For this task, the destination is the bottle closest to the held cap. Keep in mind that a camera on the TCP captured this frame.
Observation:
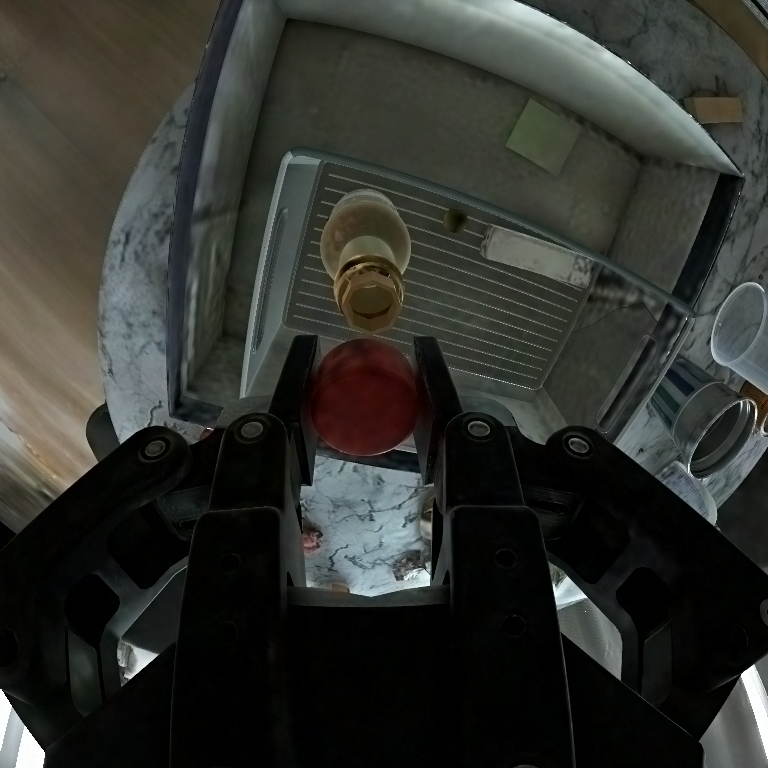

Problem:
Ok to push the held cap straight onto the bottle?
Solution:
No. Shift the held cap 2.9 mm to the right and 4.6 mm toward the viewer. Then slide it straight on.
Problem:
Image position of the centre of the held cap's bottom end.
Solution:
(365, 382)
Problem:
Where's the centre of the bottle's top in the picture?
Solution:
(371, 308)
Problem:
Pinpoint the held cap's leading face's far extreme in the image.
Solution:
(367, 422)
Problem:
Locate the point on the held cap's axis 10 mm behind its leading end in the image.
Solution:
(365, 406)
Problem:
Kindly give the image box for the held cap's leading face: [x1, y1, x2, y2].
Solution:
[316, 337, 413, 422]
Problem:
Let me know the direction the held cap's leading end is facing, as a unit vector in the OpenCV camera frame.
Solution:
[-0.06, -0.54, 0.84]
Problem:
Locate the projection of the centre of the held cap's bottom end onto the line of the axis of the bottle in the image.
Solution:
(375, 366)
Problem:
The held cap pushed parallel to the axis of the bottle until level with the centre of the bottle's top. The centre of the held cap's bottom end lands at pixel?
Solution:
(363, 321)
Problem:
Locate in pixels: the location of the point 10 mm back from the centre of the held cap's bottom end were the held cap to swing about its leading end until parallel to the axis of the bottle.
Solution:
(365, 406)
